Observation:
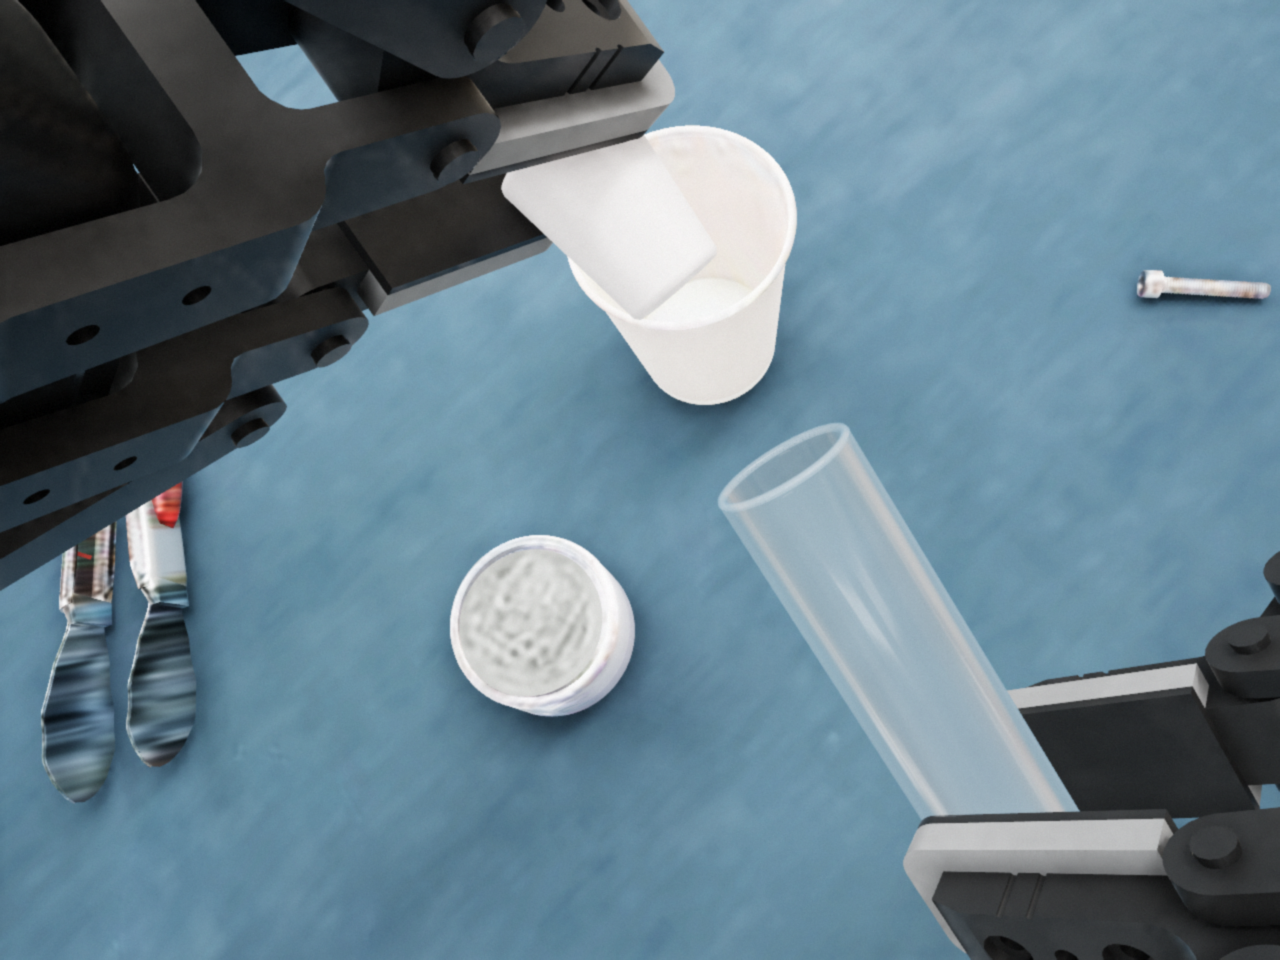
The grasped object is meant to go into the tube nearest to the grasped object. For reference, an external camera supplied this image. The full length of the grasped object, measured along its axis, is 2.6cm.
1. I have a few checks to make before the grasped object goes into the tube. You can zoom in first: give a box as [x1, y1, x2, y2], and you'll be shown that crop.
[450, 30, 990, 570]
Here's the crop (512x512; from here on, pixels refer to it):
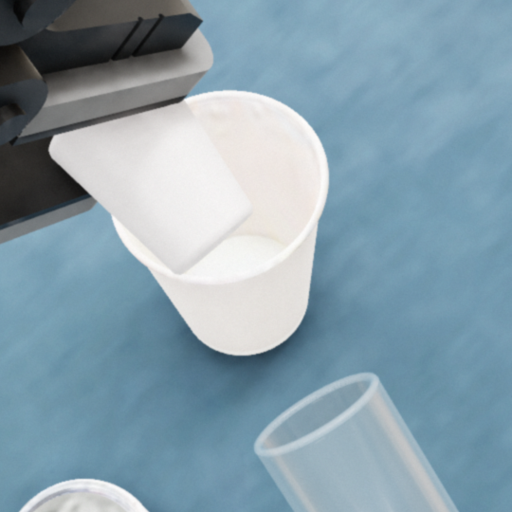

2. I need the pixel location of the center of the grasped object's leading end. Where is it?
x=216, y=244

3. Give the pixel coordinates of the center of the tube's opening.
x=313, y=410

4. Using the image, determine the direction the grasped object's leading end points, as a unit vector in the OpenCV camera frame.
[0.65, 0.76, 0.07]

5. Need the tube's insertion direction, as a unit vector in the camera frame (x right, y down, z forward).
[0.54, 0.82, 0.19]

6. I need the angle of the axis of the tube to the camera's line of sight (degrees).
76°

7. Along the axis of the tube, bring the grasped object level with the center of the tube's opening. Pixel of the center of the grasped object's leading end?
x=313, y=400

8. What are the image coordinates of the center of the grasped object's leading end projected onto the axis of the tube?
x=212, y=249

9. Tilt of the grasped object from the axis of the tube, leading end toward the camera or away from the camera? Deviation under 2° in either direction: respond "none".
toward

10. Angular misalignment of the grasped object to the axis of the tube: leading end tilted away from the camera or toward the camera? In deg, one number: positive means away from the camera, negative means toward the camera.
-6

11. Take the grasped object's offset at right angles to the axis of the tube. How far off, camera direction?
5.6 mm too far from the camera.

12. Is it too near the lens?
No

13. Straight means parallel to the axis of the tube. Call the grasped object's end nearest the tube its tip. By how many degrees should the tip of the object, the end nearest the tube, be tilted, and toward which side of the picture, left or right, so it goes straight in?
8° to the left

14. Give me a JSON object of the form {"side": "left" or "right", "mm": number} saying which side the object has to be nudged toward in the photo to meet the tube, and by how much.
{"side": "left", "mm": 0.9}

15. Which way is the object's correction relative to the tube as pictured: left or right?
Left

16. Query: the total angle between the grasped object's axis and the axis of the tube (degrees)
10°
